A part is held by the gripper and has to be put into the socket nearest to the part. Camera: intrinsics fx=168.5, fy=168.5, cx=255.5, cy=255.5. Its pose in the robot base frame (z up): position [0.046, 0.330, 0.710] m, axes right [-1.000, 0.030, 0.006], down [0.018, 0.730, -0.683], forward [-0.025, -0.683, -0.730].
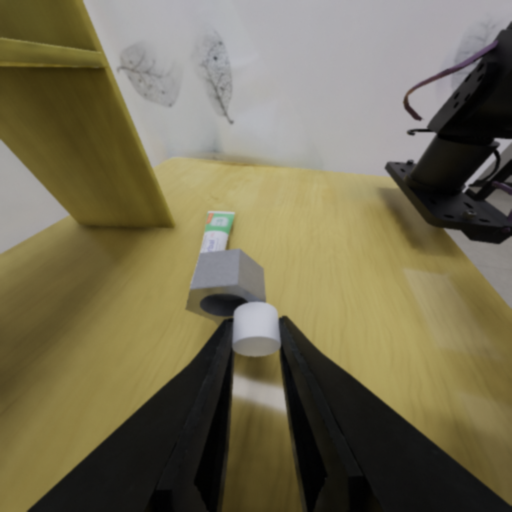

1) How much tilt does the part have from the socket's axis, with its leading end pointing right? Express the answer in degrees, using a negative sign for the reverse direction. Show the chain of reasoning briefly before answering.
Leading end at (255, 314)
10 mm back along its center line: (256, 331)
If it were straight, that would be at (256, 332)
The difference has a component of 0.3 px left
At about 1.86 px/mm, that's 0.3 / 1.86 = 0.2 mm
Its rear end leans asin(0.2 / 10) = 1° that way, so its leading end points right
=> 1
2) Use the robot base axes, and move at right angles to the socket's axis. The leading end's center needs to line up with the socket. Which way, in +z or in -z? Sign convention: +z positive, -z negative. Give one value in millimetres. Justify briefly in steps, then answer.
Move right ≈ -17.4 mm, along [-1.00, 0.00, -0.07]
Move away from the camera ≈ -6.7 mm, along [0.07, 0.00, -1.00]
z: -17.4 × -0.07 + -6.7 × -1.0 = 7.9 mm
=> 7.9
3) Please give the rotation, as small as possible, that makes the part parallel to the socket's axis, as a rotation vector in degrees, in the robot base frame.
[-7, 0, 0]
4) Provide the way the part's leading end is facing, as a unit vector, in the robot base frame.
[-0.01, -0.99, -0.12]
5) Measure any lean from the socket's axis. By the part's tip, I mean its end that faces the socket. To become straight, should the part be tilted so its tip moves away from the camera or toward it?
It should be tilted so its tip moves toward the camera.
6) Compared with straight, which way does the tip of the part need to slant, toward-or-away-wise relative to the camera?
Toward the camera
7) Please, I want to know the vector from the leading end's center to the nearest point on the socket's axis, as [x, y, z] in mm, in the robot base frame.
[16.9, 0.0, 8.0]
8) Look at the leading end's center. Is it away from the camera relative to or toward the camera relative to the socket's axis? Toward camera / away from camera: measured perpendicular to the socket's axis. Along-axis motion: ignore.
away
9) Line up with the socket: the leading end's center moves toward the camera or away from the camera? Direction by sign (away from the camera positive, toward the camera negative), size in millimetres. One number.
-6.7
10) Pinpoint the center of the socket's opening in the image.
(224, 306)
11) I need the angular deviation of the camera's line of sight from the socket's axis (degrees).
64
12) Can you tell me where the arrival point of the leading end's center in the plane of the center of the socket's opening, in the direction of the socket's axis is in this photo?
(255, 311)
